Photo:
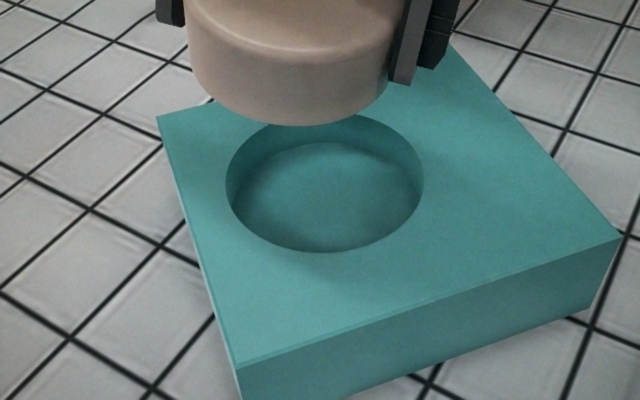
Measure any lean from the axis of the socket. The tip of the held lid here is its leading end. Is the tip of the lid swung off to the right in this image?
No.
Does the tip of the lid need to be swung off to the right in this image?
Yes.
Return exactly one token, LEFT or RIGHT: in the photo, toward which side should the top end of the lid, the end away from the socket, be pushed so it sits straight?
LEFT
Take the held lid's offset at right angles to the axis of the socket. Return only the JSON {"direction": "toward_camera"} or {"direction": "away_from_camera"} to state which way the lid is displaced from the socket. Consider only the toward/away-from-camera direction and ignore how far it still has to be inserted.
{"direction": "away_from_camera"}
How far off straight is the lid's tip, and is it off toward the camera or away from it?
6.0°, away from the camera
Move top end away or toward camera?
away
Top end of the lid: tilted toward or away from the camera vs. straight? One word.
toward
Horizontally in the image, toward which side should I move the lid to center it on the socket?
The right.
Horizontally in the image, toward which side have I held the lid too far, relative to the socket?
The left.
